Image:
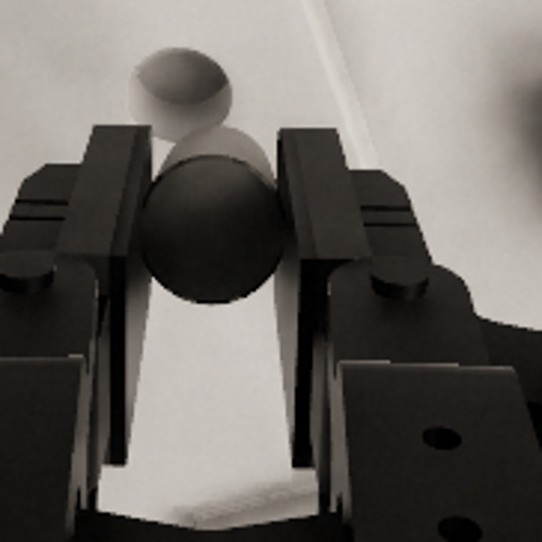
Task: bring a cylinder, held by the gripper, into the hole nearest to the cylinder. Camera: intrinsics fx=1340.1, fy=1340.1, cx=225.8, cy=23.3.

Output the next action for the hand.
Swing the cylinder's rear end 24° away from the camera, pivoting on its leading end. Move the cylinder 6.9 mm left. Then slide it straight in.

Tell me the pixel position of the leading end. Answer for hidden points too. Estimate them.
(217, 181)

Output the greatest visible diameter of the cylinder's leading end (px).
113 px

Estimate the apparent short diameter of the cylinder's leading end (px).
111 px

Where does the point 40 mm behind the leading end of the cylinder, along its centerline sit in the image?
(213, 218)

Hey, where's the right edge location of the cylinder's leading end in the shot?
(272, 186)

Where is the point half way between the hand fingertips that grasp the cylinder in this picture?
(212, 228)

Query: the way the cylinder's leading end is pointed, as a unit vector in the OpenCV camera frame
[0.00, 0.01, 1.00]

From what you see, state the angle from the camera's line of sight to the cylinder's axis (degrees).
6°

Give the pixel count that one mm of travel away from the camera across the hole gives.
5.6

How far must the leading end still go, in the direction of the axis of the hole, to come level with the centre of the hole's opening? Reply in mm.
26.0 mm

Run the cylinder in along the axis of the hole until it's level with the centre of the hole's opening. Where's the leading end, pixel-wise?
(221, 99)

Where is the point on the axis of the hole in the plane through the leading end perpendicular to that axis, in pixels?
(168, 178)

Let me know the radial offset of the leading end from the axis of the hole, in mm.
6.9 mm
